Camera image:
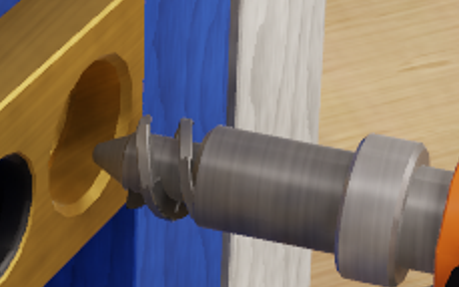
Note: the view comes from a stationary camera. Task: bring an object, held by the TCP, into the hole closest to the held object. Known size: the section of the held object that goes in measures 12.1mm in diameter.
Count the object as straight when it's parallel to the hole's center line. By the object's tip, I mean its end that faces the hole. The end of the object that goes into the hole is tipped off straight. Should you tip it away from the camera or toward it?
away
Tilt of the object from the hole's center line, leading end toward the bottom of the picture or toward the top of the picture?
down
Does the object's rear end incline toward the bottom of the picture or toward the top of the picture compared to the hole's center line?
up
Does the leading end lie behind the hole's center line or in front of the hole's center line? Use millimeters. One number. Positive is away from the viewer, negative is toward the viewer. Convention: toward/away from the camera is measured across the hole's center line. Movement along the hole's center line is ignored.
-0.2
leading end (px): (94, 152)
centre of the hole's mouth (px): (88, 134)
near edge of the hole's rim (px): (57, 124)
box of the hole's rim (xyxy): [50, 60, 125, 208]
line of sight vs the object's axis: 74 degrees
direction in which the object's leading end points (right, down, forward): [-0.97, -0.19, 0.14]
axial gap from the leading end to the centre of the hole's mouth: 1.5 mm
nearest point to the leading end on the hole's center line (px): (99, 137)
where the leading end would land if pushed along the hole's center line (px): (82, 149)
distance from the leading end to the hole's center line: 1.9 mm
